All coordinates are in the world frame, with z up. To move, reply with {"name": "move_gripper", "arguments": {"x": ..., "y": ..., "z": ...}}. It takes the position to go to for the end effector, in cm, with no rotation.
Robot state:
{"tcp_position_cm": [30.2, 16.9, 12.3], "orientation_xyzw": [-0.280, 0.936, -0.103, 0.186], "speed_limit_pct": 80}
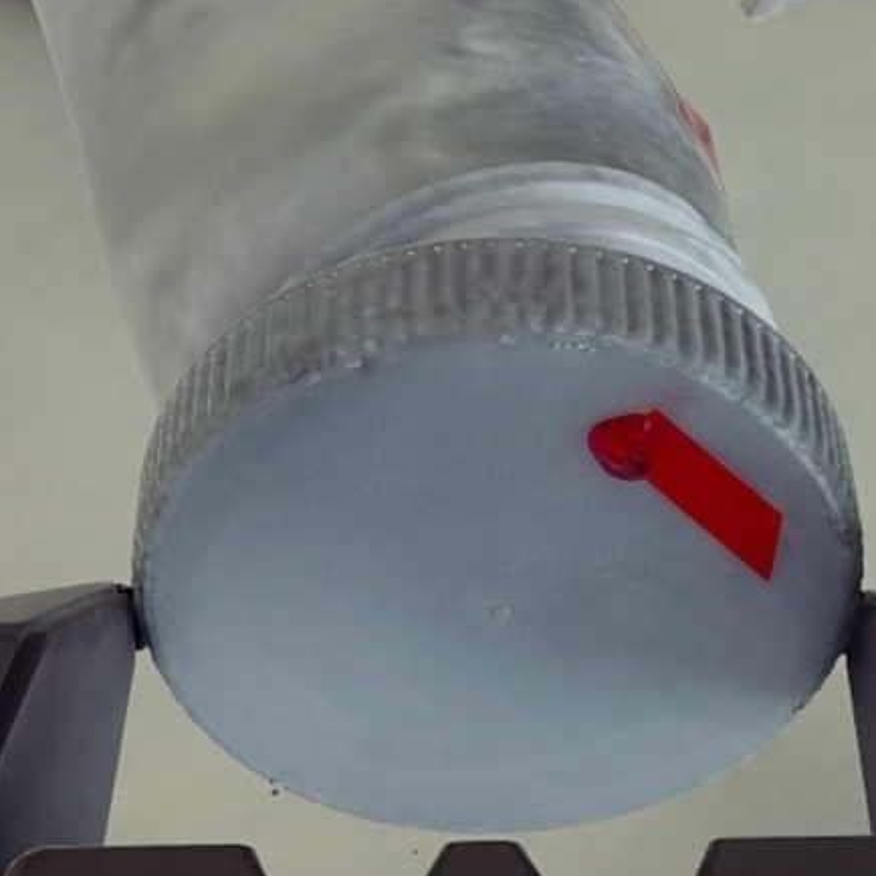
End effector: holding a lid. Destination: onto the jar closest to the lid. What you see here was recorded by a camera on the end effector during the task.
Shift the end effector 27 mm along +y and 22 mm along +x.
{"name": "move_gripper", "arguments": {"x": 32.4, "y": 19.6, "z": 12.3}}
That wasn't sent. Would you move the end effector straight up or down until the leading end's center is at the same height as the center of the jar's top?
{"name": "move_gripper", "arguments": {"x": 30.2, "y": 16.9, "z": 11.2}}
